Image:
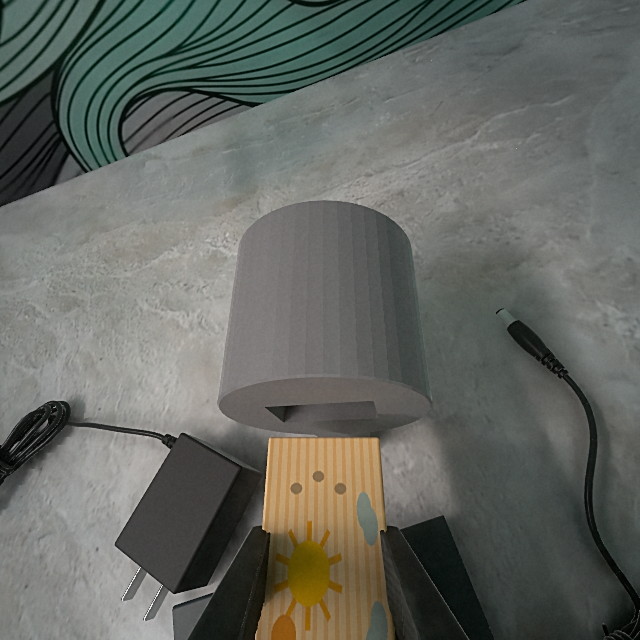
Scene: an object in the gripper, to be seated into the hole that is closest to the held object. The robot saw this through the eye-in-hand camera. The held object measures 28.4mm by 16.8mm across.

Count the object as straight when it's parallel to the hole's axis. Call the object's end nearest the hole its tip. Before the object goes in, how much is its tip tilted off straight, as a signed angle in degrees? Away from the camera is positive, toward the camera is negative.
+4°
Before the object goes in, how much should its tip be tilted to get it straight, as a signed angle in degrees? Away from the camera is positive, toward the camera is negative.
-4°
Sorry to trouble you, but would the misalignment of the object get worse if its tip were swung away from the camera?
Yes
